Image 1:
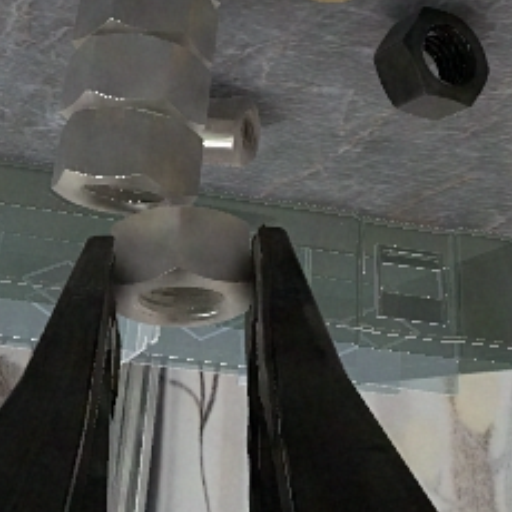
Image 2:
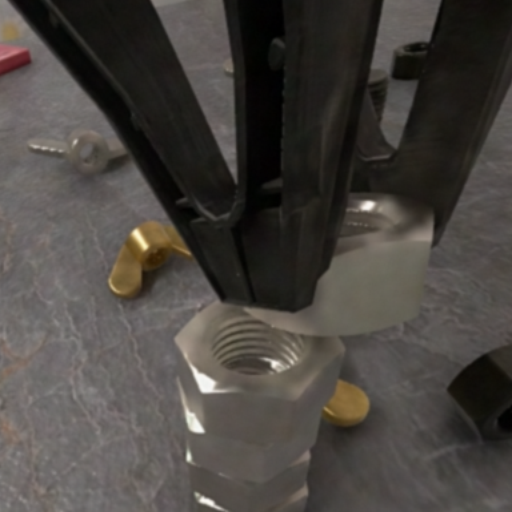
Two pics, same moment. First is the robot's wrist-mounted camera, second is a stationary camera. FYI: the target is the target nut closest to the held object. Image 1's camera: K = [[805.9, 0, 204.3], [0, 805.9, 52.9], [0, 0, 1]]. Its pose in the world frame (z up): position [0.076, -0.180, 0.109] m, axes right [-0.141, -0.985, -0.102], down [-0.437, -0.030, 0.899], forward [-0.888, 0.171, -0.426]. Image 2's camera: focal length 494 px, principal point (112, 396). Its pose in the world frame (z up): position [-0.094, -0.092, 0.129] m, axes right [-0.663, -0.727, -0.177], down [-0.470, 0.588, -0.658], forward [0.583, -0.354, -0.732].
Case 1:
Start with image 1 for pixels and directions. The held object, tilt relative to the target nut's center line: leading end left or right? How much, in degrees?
left, 6°

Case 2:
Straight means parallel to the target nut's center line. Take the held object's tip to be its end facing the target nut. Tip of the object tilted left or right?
Left

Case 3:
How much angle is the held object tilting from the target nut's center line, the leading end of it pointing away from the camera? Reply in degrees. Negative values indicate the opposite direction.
12

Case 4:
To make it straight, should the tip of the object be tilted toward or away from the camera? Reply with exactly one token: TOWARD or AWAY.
TOWARD

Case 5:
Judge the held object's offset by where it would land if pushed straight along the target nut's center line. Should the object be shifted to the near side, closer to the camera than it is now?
Yes
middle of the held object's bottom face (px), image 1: (181, 233)
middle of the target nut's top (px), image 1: (122, 200)
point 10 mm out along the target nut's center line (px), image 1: (114, 257)
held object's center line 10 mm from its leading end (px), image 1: (181, 288)
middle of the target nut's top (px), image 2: (256, 336)
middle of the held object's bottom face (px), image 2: (330, 300)
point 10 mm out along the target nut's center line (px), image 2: (258, 285)
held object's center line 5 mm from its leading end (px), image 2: (332, 270)
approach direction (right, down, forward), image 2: [0.18, 0.66, 0.73]
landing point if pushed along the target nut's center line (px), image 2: (326, 318)
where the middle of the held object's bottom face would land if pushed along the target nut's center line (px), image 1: (183, 213)
